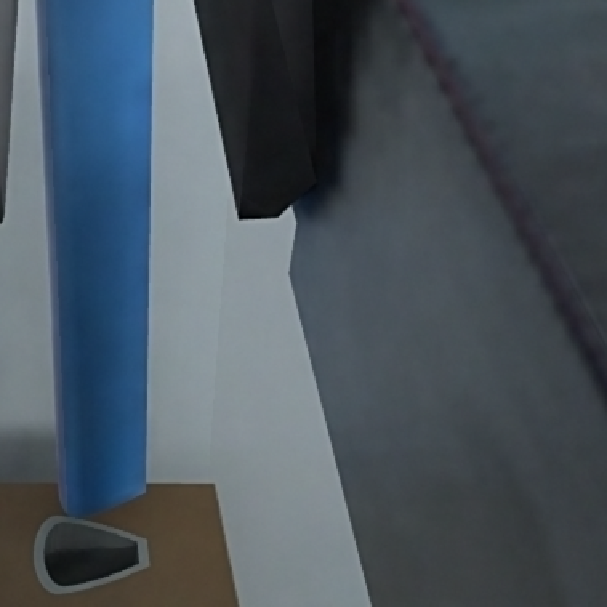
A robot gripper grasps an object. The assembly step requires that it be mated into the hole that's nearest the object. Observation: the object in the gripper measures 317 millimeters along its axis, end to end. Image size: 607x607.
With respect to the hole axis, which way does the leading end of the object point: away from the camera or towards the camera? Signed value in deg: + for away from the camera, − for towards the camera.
14
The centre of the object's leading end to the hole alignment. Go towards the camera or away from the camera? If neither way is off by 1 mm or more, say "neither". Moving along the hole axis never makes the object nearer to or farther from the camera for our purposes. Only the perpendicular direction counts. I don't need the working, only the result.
Away
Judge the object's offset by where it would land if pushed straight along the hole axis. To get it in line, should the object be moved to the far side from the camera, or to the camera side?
To the far side from the camera, 4.4 mm.
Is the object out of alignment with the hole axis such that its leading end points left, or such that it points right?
Right
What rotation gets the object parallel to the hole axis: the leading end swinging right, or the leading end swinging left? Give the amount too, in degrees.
Left, 4°
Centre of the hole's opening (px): [91, 552]
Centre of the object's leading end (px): [101, 485]
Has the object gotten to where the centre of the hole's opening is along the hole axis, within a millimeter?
No
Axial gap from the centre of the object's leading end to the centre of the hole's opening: 17.5 mm
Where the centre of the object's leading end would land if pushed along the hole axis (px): [91, 583]
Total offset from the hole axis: 4.5 mm
